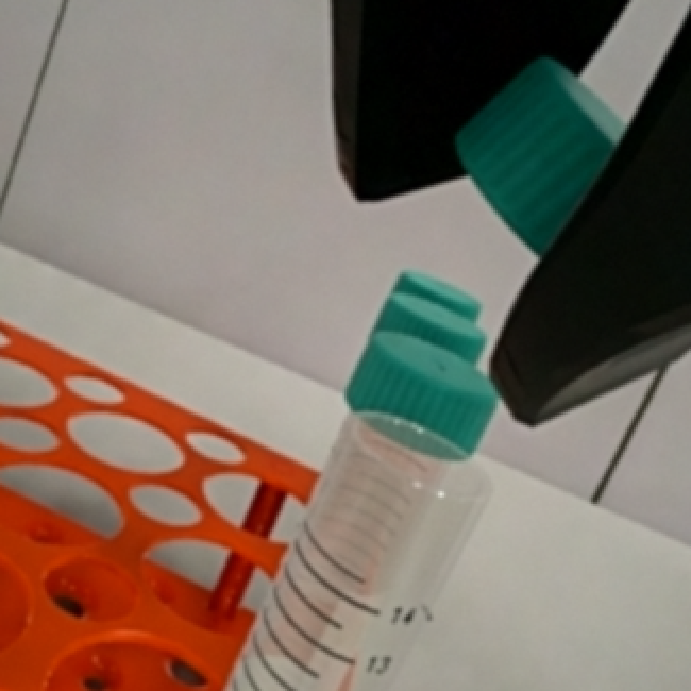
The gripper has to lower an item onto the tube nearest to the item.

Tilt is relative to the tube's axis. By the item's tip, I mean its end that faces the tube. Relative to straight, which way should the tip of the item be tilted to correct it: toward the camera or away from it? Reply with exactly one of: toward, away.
toward

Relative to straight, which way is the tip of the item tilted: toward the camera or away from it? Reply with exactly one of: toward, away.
away

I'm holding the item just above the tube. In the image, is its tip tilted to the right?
No
